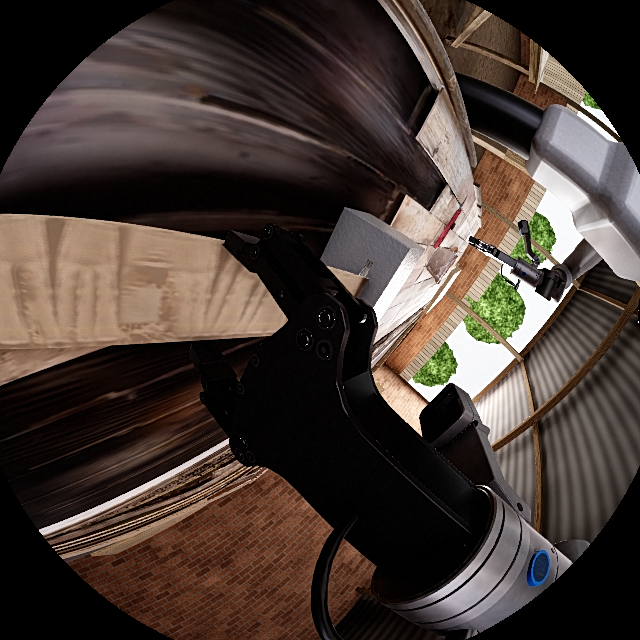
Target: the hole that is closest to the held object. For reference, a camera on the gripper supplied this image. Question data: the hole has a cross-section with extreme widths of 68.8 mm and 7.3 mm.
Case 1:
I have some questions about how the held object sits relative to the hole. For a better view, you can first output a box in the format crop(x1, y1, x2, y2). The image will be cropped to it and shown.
crop(20, 110, 400, 490)
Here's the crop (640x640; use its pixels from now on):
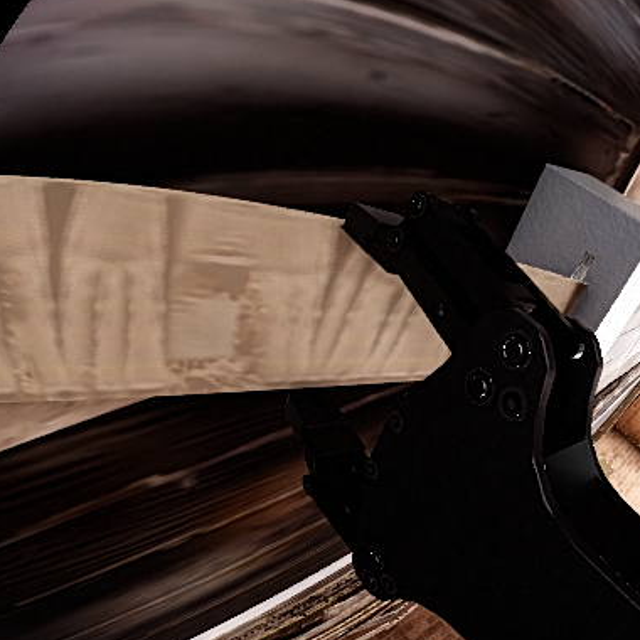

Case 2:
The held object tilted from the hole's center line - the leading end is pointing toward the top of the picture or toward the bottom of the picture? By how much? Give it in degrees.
13 degrees down

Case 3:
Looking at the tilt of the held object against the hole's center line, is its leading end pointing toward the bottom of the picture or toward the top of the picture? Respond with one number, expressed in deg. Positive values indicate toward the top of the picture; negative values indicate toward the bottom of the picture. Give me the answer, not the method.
-13

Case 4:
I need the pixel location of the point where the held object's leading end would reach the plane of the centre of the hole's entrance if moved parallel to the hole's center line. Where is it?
[568, 325]

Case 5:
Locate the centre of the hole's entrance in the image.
[564, 301]

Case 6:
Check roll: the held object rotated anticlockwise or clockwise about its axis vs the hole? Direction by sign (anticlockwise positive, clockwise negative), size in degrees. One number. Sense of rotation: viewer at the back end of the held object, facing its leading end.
3

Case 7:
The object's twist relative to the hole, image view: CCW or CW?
CCW

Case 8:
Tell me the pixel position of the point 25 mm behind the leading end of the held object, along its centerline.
[536, 327]

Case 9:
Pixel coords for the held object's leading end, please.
[559, 329]

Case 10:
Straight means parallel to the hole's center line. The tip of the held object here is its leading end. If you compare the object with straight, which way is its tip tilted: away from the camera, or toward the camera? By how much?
Away from the camera, 4 degrees

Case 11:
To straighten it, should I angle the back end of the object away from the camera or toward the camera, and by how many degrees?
Away from the camera, 4 degrees

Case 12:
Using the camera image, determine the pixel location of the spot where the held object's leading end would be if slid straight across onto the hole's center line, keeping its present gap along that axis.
[555, 303]

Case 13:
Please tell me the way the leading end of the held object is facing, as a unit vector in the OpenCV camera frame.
[0.61, -0.01, 0.79]

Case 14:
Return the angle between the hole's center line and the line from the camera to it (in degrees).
31
